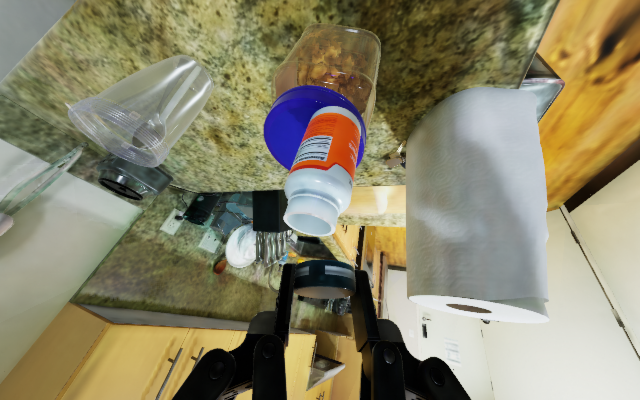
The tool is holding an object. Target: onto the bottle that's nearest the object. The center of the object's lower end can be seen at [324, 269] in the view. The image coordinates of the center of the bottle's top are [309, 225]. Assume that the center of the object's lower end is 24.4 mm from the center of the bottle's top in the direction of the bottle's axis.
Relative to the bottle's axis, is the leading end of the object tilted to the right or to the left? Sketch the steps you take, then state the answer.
Leading end at [324, 269]
10 mm back along its center line: [323, 286]
If it were straight, that would be at [320, 286]
The difference has a component of 2.9 px to the right
At about 1.62 px/mm, that's 2.9 / 1.62 = 1.8 mm
Its back end leans asin(1.8 / 10) = 10° that way, so its leading end points to the left
Final answer: left
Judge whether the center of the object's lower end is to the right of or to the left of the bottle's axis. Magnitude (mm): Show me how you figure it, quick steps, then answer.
Leading end at [324, 269], bottle at [309, 225]
Gap along the axis ≈ 24.4 mm
Pushed straight on, it lands at [331, 235]
Its miss has a component of 23.6 px to the right
Scale that way ≈ 1.43 px/mm
Offset = 23.6 / 1.43 = 16.5 mm
Final answer: right, 16.5 mm
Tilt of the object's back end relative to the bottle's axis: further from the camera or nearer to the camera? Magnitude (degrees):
nearer, 6 degrees
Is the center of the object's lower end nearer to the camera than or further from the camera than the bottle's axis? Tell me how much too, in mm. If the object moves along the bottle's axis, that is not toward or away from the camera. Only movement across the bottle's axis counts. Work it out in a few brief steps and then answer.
Leading end at [324, 269], bottle at [309, 225]
Gap along the axis ≈ 24.4 mm
Pushed straight on, it lands at [331, 235]
Its miss has a component of 4.4 px further from the camera
Scale that way ≈ 0.55 px/mm
Offset = 4.4 / 0.55 = 8.0 mm
Final answer: further, 8.0 mm
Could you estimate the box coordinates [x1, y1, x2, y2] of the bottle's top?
[283, 211, 335, 236]
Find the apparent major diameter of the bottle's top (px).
54 px
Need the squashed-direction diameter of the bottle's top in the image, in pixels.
21 px
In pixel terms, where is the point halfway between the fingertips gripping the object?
[324, 272]
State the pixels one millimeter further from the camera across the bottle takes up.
0.6
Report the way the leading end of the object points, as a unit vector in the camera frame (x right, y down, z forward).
[0.03, -0.80, 0.60]
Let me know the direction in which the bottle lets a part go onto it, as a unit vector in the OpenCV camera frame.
[0.22, -0.83, 0.52]
